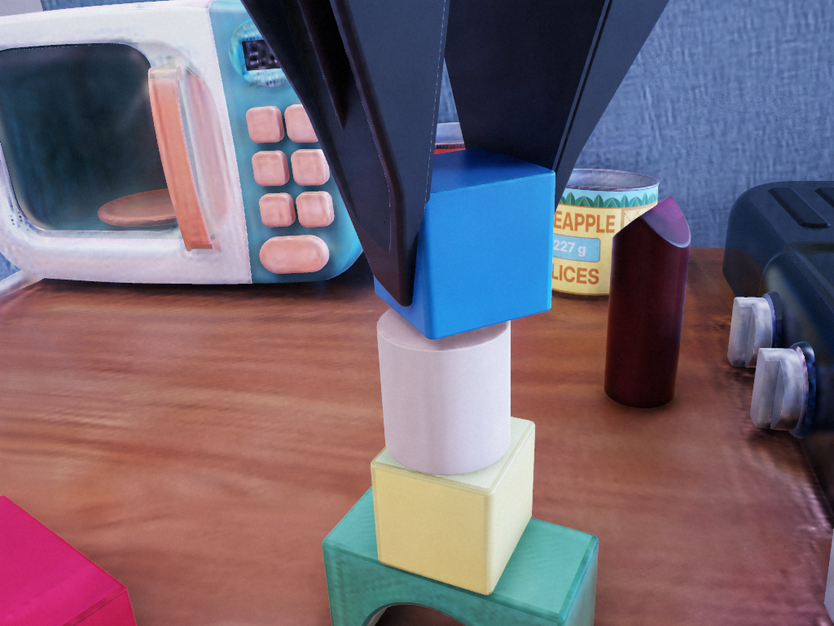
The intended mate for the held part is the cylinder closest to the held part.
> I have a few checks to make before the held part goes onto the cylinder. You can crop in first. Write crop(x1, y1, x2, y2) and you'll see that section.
crop(290, 110, 590, 410)
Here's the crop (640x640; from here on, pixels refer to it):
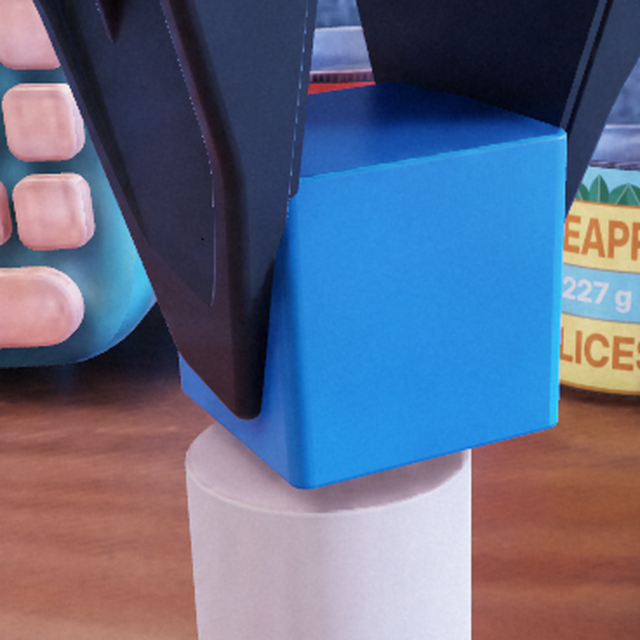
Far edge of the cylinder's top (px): [326, 394]
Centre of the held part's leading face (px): [363, 407]
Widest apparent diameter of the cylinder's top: 285 px
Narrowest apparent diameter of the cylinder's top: 117 px
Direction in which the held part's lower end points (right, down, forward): [0.05, 0.91, 0.41]
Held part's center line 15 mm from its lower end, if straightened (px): [360, 265]
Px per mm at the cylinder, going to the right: 10.0
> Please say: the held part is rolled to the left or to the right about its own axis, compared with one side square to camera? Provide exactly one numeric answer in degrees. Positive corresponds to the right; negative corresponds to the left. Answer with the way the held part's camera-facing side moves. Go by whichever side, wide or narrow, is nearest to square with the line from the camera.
27
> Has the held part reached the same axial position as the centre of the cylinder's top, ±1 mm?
No
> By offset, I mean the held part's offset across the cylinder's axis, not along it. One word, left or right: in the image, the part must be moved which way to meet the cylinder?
left
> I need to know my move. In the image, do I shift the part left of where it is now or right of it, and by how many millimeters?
Left of it, 3.8 mm
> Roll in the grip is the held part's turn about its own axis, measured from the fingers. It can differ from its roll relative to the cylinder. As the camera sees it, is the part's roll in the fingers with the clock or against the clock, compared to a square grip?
with the clock
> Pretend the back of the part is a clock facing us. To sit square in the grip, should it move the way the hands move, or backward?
It should move backward, 9°.
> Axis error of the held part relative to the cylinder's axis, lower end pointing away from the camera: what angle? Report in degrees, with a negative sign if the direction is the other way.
1
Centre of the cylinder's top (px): [327, 448]
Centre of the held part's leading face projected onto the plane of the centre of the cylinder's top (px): [364, 434]
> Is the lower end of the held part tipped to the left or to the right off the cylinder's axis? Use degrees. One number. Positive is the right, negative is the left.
0
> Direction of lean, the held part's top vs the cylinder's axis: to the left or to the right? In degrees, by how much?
0°
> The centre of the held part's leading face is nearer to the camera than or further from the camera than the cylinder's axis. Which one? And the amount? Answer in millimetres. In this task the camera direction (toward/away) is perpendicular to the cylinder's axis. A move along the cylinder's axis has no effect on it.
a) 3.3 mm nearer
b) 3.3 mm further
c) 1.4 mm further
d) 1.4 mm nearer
b
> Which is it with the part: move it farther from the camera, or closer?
Move it closer to the camera, 3.3 mm.
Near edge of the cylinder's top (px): [327, 512]
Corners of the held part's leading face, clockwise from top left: [176, 389], [417, 335], [566, 426], [296, 495]
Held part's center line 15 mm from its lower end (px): [359, 265]
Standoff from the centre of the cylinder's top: 3.0 mm
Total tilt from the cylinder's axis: 1°
